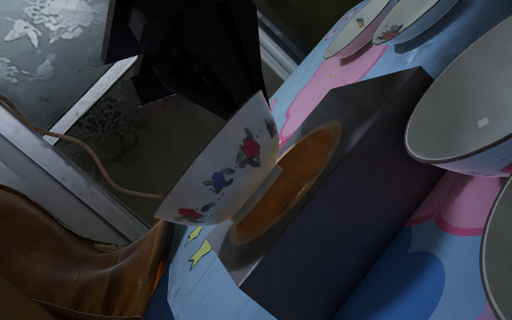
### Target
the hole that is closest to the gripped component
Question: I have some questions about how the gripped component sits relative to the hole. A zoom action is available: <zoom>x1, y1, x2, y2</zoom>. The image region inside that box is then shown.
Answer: <zoom>160, 60, 420, 320</zoom>
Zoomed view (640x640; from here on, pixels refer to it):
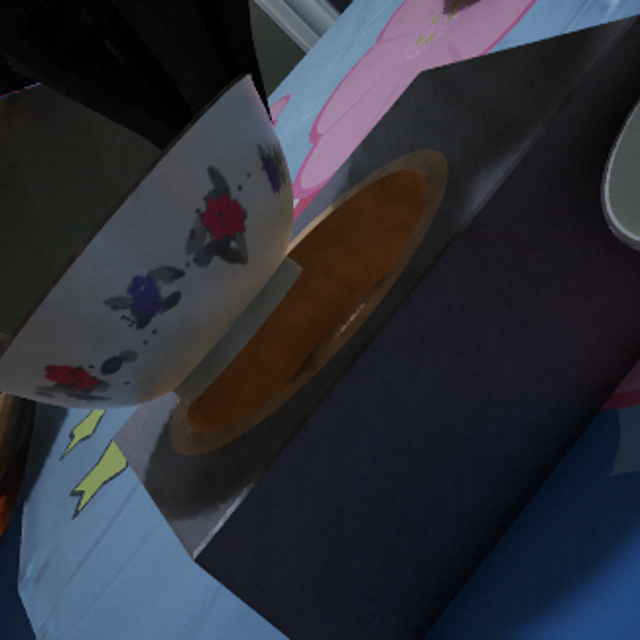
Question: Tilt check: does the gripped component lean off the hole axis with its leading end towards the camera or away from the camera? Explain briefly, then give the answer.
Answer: If it were straight, the gripped component would be seen about 75° from end-on
It's seen about 86° from end-on
Its rear end leans 86 - 75 = 11° away from the camera, so its leading end points towards the camera
Final answer: towards
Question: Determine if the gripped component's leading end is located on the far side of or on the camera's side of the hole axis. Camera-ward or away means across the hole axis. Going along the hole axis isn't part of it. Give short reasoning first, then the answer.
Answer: Leading end at (245, 336), hole at (302, 296)
Gap along the axis ≈ 5.8 mm
Pushed straight in, it lands at (263, 352)
Its miss has a component of 7.7 px towards the camera
Scale that way ≈ 1.19 px/mm
Offset = 7.7 / 1.19 = 6.5 mm
Final answer: camera's side
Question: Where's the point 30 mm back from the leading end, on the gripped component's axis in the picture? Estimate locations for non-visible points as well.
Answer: (142, 249)
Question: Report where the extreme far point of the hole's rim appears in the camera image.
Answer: (269, 273)
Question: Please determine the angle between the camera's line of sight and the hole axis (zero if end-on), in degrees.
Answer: 74 deg
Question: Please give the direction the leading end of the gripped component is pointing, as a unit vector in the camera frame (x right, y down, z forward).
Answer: [0.77, 0.64, 0.01]
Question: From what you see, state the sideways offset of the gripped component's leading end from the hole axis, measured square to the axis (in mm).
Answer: 16.6 mm
